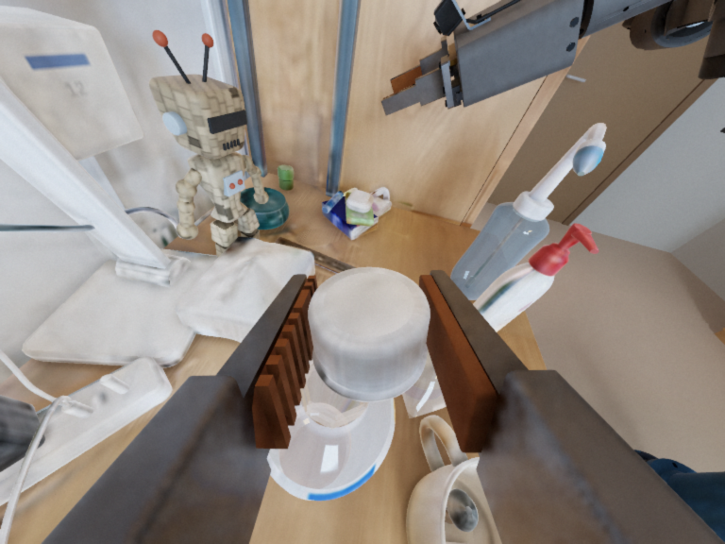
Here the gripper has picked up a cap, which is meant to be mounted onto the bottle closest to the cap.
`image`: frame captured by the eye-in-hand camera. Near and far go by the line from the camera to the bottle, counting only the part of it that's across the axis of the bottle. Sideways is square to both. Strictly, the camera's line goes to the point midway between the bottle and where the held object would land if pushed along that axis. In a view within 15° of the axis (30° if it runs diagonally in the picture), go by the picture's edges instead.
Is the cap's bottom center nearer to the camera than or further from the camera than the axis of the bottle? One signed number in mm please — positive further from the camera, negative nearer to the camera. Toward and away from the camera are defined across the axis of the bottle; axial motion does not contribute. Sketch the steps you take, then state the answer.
Bottom at x=369, y=344, bottle at x=339, y=375
Gap along the axis ≈ 18.0 mm
Pushed straight on, it lands at x=357, y=369
Its miss has a component of 13.7 px further from the camera
Scale that way ≈ 3.14 px/mm
Offset = 13.7 / 3.14 = 4.4 mm
So: 4.4

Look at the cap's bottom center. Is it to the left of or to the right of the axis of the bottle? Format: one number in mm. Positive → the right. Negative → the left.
4.6

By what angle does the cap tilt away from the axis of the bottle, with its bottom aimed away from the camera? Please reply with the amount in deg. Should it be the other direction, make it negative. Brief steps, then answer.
Bottom at x=369, y=344
10 mm back along its center line: x=368, y=320
If it were straight, that would be at x=377, y=326
The difference has a component of 3.2 px further from the camera
At about 3.51 px/mm, that's 3.2 / 3.51 = 0.9 mm
Its top leans asin(0.9 / 10) = 5° that way, so its bottom points nearer to the camera
So: -5

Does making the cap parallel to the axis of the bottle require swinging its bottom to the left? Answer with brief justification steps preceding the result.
Bottom at x=369, y=344
10 mm back along its center line: x=368, y=320
If it were straight, that would be at x=377, y=326
The difference has a component of 10.8 px to the left
At about 4.14 px/mm, that's 10.8 / 4.14 = 2.6 mm
Its top leans asin(2.6 / 10) = 15° that way, so its bottom points to the right
So: Yes
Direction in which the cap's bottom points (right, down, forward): [0.02, 0.80, 0.61]
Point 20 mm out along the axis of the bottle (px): x=348, y=348
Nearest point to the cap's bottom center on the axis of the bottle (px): x=347, y=351
